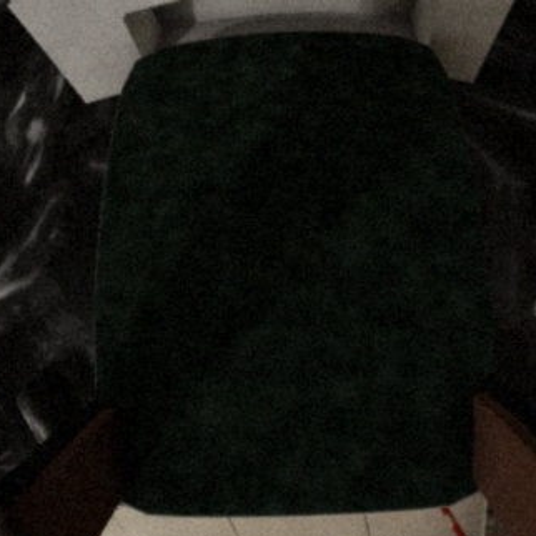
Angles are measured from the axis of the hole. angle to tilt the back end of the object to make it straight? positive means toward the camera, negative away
+2.1°
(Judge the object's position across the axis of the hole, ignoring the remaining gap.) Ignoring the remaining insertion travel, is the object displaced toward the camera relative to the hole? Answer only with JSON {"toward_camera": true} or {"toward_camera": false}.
{"toward_camera": false}
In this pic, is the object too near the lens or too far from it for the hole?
Too far
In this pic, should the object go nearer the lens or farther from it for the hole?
Nearer
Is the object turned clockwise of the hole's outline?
Yes.
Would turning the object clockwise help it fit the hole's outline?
No.
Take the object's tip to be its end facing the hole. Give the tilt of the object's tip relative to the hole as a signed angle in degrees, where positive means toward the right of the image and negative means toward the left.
-1.7°
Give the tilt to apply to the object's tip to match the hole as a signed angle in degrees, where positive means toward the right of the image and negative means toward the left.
+1.7°
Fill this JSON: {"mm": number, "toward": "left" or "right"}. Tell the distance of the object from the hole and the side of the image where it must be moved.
{"mm": 1, "toward": "left"}
